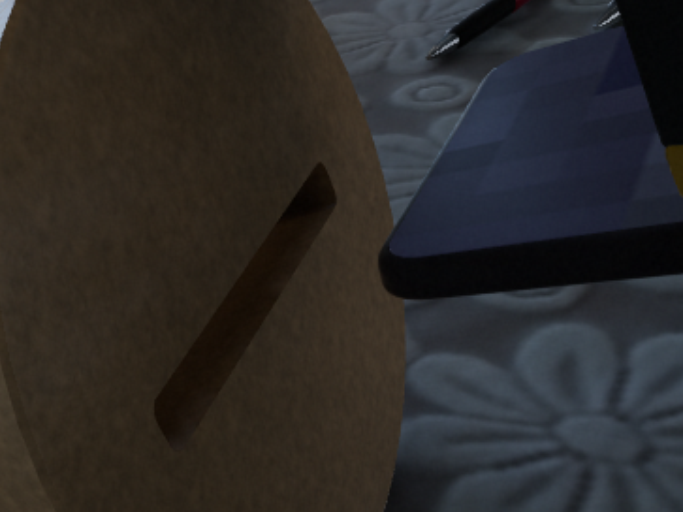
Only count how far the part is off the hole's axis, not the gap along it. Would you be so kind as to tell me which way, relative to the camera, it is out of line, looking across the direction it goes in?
Away from the camera

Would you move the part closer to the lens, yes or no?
Yes

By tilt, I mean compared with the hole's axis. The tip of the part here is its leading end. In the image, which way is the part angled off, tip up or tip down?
Tip up

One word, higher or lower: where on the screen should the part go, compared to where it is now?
lower

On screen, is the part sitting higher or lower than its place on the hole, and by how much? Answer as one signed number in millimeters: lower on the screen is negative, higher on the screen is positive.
+12.1 mm
